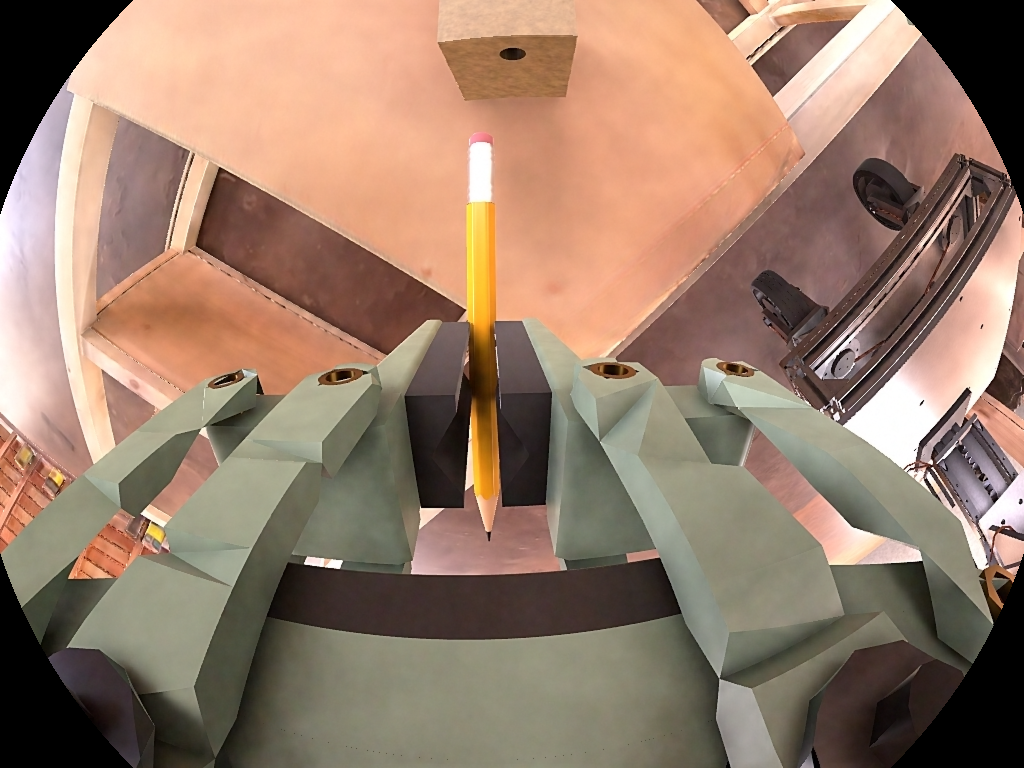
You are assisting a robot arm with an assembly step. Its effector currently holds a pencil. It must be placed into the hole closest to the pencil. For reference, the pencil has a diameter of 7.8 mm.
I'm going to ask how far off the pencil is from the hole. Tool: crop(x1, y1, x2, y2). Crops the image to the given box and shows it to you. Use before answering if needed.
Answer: crop(370, 20, 600, 250)
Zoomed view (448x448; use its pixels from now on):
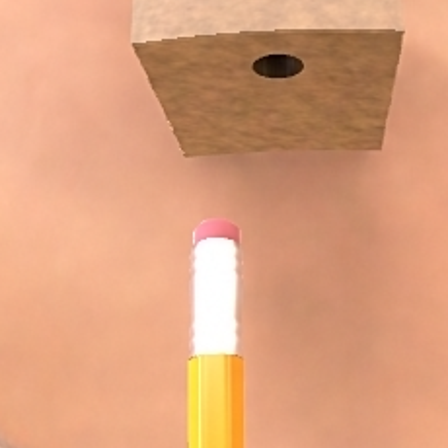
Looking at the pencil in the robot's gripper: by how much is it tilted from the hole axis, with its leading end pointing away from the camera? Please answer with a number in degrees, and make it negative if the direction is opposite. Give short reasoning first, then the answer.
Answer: If it were straight, the pencil would be seen about 70° from end-on
It's seen about 63° from end-on
Its tail end leans 70 - 63 = 7° nearer to the camera, so its leading end points further from the camera
Answer: 7
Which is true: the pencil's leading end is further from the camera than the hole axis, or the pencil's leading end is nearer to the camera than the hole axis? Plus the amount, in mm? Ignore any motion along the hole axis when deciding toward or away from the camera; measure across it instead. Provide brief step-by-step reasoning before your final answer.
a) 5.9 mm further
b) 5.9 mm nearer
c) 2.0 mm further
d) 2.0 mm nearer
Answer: Leading end at [217, 225], hole at [278, 66]
Gap along the axis ≈ 32.9 mm
Pushed straight in, it lands at [216, 49]
Its miss has a component of 17.9 px nearer to the camera
Scale that way ≈ 3.02 px/mm
Offset = 17.9 / 3.02 = 5.9 mm
Answer: b
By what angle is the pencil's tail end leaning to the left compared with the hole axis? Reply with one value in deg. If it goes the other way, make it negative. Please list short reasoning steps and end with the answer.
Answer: Leading end at [217, 225]
30 mm back along its center line: [216, 414]
If it were straight, that would be at [220, 417]
The difference has a component of 2.7 px to the left
At about 7.04 px/mm, that's 2.7 / 7.04 = 0.4 mm
Its tail end leans asin(0.4 / 30) = 1° that way, so its leading end points to the right
Answer: 1
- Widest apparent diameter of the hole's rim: 52 px
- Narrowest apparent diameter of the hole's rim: 24 px
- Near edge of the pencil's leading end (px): [215, 215]
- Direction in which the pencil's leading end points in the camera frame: [-0.01, -0.98, -0.20]
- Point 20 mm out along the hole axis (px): [280, 165]
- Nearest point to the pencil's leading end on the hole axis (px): [282, 236]
